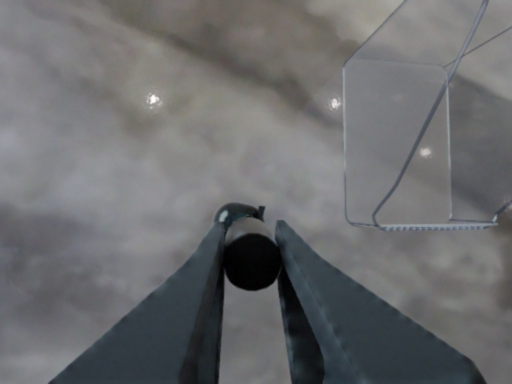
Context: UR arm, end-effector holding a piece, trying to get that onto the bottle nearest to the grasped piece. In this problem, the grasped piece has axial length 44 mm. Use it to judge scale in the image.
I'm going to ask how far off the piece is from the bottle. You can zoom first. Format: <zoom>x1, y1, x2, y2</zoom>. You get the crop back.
<zoom>200, 190, 300, 290</zoom>
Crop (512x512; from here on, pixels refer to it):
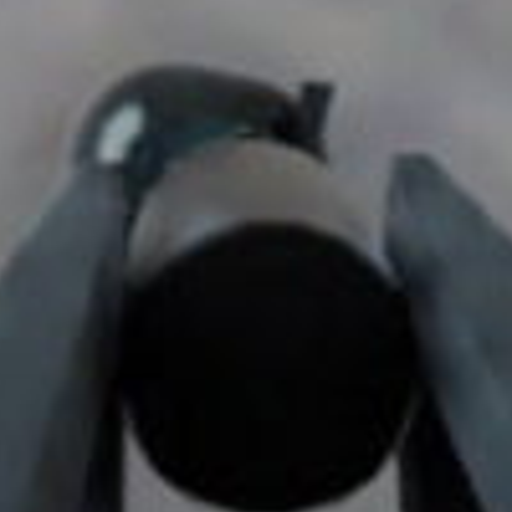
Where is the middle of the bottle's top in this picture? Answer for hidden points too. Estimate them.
(259, 217)
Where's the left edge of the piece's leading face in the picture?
(130, 255)
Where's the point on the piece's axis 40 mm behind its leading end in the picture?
(267, 358)
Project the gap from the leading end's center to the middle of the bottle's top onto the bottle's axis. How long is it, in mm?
Hard to tell from nearly end-on: about 0 to 13 mm. A side view would help.
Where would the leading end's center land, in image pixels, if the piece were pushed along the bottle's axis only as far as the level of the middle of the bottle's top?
(244, 251)
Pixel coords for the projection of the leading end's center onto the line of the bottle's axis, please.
(264, 220)
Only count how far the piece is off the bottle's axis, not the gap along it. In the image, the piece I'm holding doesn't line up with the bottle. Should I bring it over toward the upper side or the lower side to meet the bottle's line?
upper
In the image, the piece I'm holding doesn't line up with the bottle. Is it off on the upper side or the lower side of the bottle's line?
lower
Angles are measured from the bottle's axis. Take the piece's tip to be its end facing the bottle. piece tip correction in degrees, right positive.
-5.8
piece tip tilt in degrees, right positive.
5.8
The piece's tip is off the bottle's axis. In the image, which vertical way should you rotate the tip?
Down
